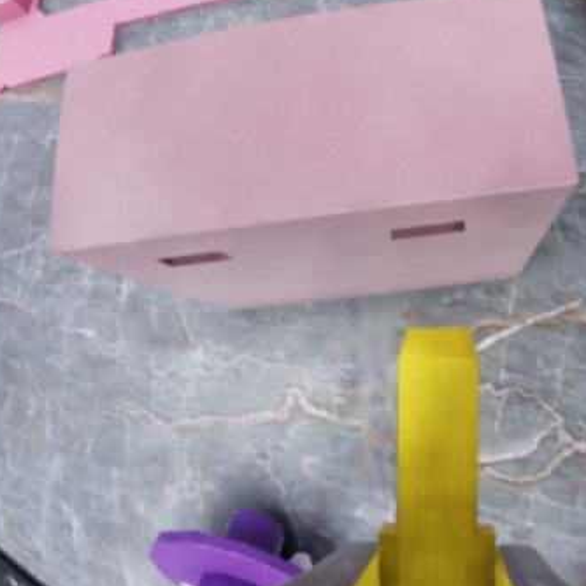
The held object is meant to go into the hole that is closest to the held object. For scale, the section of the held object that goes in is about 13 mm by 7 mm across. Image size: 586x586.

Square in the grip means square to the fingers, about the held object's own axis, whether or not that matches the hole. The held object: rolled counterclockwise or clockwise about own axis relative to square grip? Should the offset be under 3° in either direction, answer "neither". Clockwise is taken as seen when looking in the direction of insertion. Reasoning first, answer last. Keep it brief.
Across its leading end, its midline runs from [406, 327] to [471, 328]
Square in the fingers, that would run from [406, 327] to [471, 328]
So it's rolled about 0°
Answer: neither

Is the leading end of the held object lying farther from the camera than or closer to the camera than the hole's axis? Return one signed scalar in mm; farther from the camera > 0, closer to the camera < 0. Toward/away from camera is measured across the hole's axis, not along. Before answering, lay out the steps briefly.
Leading end at [438, 328], hole at [427, 230]
Gap along the axis ≈ 17.7 mm
Pushed straight in, it lands at [426, 225]
Its miss has a component of 5.3 px closer to the camera
Scale that way ≈ 1.36 px/mm
Offset = 5.3 / 1.36 = 3.9 mm
Answer: -3.9

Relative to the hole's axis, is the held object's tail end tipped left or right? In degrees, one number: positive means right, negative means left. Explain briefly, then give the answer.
Leading end at [438, 328]
30 mm back along its center line: [437, 505]
If it were straight, that would be at [461, 505]
The difference has a component of 23.7 px left
At about 6.06 px/mm, that's 23.7 / 6.06 = 3.9 mm
Its tail end leans asin(3.9 / 30) = 7° that way, so its leading end points right
Answer: -7

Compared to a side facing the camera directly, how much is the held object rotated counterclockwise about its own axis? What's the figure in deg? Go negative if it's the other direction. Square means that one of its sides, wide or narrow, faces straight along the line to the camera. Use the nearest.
2
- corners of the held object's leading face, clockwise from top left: [404, 327], [472, 327], [471, 329], [407, 328]
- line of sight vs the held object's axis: 87°
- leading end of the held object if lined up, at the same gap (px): [439, 329]
